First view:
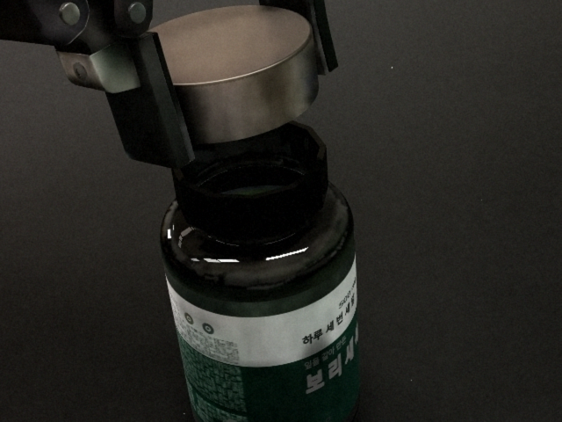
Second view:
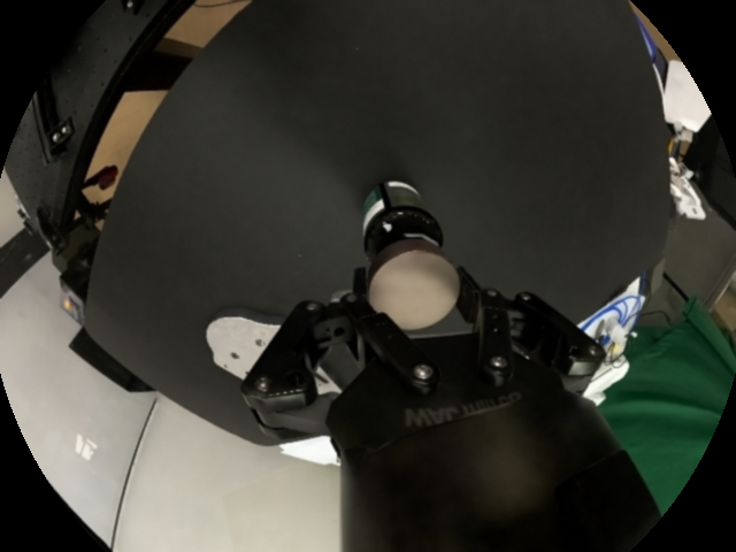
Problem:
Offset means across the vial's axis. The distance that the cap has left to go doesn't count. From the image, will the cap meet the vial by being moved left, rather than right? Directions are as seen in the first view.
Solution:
No
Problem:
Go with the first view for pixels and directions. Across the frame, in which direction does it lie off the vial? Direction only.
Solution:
left
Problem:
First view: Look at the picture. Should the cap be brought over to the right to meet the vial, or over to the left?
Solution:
right
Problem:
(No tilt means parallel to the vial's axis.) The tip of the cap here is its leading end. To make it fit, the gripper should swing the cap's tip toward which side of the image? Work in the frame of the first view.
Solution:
Left
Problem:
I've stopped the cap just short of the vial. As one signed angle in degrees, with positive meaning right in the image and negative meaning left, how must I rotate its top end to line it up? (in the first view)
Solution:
3.6°
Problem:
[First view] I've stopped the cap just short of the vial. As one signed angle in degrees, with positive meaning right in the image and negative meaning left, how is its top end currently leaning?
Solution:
-3.6°
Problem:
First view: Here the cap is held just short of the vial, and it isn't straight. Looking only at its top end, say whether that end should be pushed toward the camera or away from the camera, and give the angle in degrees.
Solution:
Toward the camera, 3.2°
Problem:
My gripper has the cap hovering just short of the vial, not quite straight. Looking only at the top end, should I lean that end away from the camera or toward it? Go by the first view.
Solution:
Toward the camera.
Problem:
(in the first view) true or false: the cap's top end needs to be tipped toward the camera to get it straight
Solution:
true
